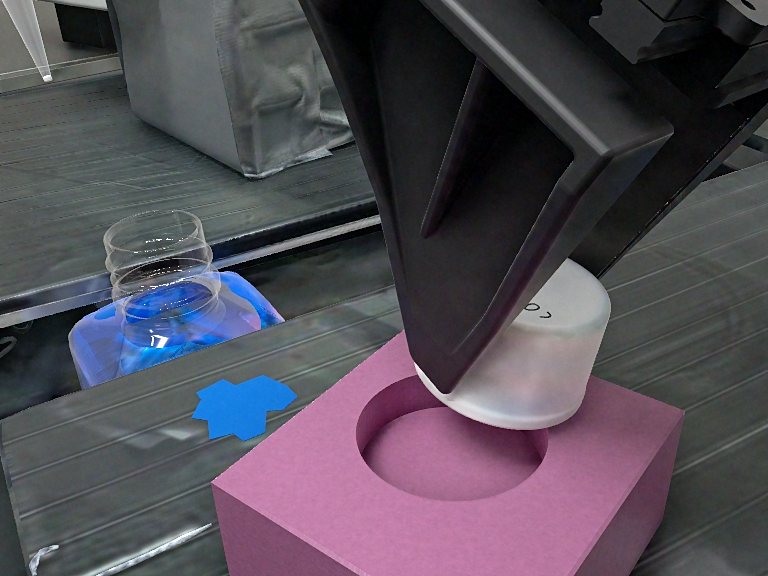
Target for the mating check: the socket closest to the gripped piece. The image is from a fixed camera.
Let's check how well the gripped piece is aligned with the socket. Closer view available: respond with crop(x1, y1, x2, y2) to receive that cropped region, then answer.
crop(338, 146, 768, 576)
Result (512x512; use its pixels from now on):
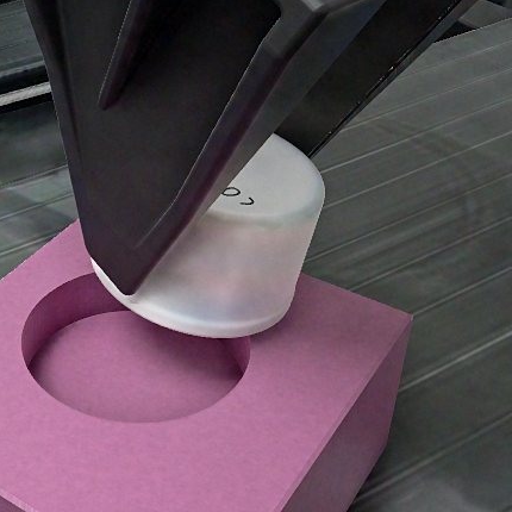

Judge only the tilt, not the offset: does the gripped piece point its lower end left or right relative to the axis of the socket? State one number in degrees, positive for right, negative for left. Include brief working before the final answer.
Lower end at (190, 268)
10 mm back along its center line: (202, 227)
If it were straight, that would be at (192, 226)
The difference has a component of 10.4 px right
At about 5.25 px/mm, that's 10.4 / 5.25 = 2.0 mm
Its top leans asin(2.0 / 10) = 12° that way, so its lower end points left
Answer: -12

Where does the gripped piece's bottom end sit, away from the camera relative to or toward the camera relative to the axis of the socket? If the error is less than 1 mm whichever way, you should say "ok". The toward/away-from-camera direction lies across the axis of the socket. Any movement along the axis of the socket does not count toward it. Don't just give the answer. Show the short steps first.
Lower end at (190, 268), socket at (134, 337)
Gap along the axis ≈ 4.8 mm
Pushed straight in, it lands at (189, 287)
Its miss has a component of 53.0 px away from the camera
Scale that way ≈ 3.35 px/mm
Offset = 53.0 / 3.35 = 15.8 mm
Answer: Away

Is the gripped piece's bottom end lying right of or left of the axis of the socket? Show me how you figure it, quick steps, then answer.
Lower end at (190, 268), socket at (134, 337)
Gap along the axis ≈ 4.8 mm
Pushed straight in, it lands at (189, 287)
Its miss has a component of 52.8 px right
Scale that way ≈ 5.18 px/mm
Offset = 52.8 / 5.18 = 10.2 mm
Answer: Right

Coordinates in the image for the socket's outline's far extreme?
(139, 268)

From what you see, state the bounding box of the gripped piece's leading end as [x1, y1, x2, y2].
[89, 208, 291, 338]

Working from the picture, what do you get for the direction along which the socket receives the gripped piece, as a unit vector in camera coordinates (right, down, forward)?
[0.03, 0.85, 0.53]

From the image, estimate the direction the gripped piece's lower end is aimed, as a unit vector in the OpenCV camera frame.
[-0.17, 0.83, 0.53]

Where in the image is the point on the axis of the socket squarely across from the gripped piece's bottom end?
(135, 318)
